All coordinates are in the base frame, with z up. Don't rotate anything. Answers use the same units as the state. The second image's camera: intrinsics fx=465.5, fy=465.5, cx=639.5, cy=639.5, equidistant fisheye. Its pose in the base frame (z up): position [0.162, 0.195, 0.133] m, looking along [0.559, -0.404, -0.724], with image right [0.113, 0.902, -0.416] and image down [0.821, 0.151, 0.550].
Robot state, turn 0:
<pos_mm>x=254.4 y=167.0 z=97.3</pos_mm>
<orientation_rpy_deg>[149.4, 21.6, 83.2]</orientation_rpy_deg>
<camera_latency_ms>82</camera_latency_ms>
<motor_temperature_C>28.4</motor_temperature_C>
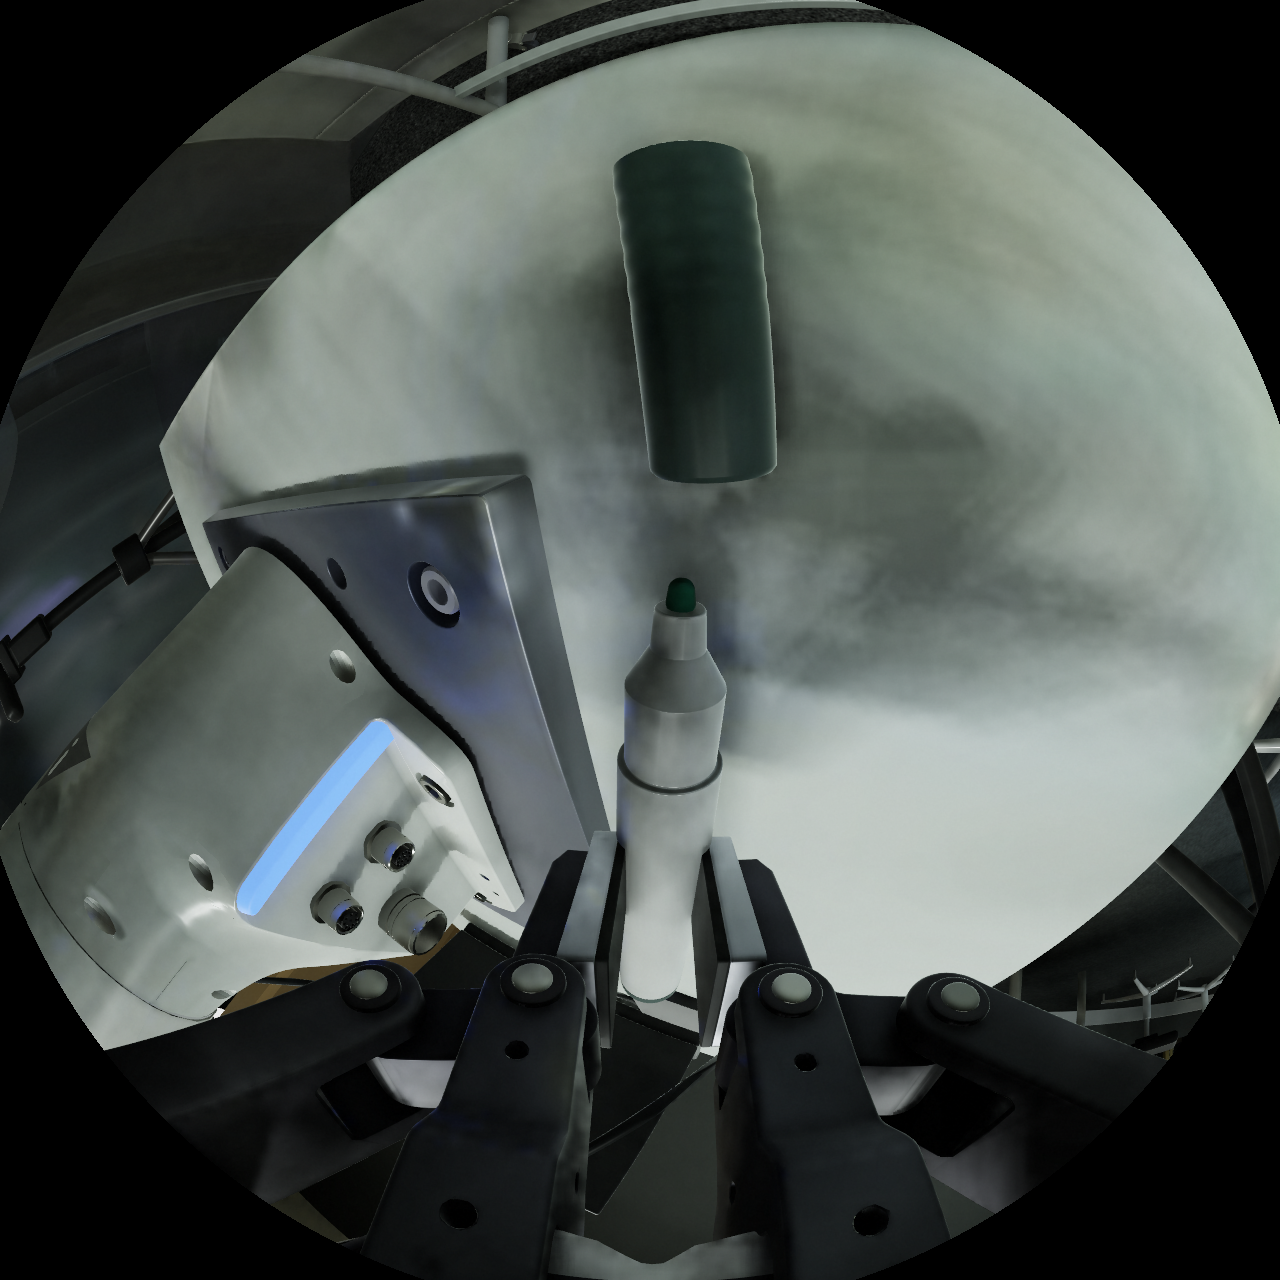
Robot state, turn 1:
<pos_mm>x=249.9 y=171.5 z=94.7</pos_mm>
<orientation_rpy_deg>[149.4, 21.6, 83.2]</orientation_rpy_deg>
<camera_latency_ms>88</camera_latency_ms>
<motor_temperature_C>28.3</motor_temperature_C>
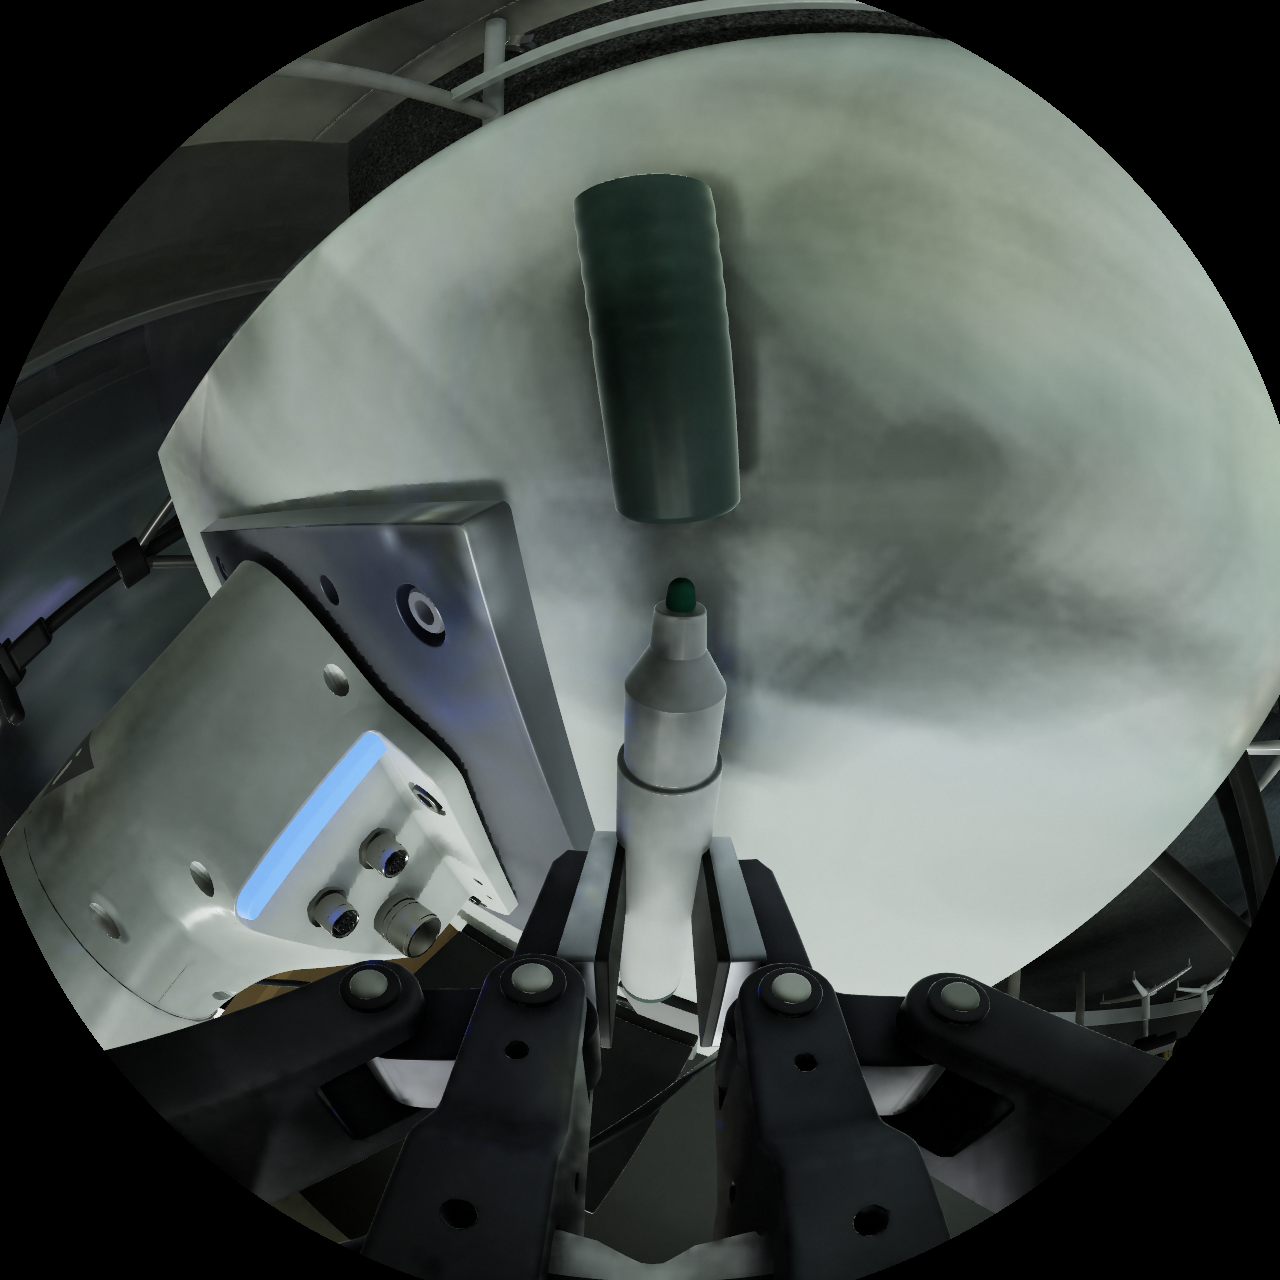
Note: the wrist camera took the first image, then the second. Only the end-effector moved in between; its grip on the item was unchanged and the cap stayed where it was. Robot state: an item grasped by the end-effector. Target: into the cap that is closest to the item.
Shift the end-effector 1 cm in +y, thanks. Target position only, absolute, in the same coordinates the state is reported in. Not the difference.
x=249.9 y=181.5 z=94.7

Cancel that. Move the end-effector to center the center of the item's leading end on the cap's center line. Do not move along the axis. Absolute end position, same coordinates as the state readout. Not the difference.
x=249.9 y=169.2 z=88.3

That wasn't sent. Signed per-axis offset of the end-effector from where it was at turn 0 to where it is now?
x=-4.5 y=4.5 z=-2.6
